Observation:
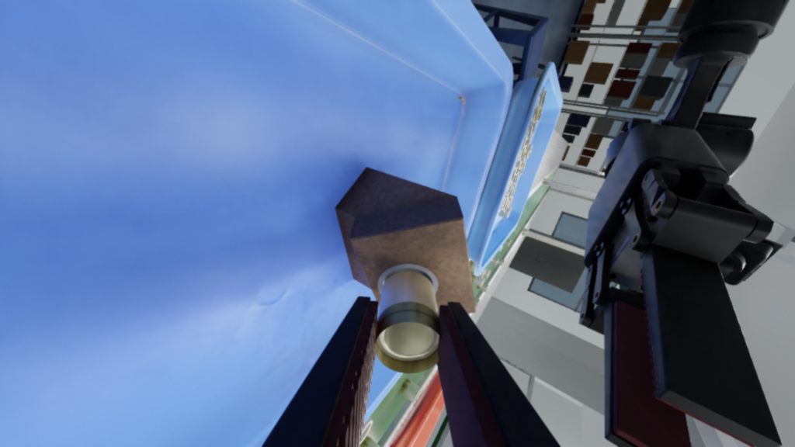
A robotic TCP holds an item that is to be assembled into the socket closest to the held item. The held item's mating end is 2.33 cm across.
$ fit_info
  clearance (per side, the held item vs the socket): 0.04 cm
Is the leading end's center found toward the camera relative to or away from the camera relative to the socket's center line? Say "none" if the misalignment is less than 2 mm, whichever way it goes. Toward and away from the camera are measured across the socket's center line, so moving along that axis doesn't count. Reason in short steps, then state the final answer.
Leading end at (407, 293), socket at (407, 286)
Gap along the axis ≈ 9.5 mm
Pushed straight in, it lands at (407, 277)
Its miss has a component of 8.6 px toward the camera
Scale that way ≈ 1.48 px/mm
Offset = 8.6 / 1.48 = 5.8 mm
=> toward

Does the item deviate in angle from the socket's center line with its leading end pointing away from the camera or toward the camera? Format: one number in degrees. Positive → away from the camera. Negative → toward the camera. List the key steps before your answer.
If it were straight, the item would be seen about 49° from end-on
It's seen about 37° from end-on
Its back end leans 49 - 37 = 12° toward the camera, so its leading end points away from the camera
=> 12

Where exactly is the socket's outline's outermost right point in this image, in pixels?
(433, 286)

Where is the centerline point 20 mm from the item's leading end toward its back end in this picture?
(408, 327)

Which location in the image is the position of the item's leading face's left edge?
(381, 293)

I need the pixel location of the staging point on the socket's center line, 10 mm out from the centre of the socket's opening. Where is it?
(408, 303)

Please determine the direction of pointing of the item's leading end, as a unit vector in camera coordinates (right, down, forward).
[0.02, -0.38, 0.93]

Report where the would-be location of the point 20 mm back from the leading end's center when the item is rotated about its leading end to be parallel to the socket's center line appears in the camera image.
(408, 335)
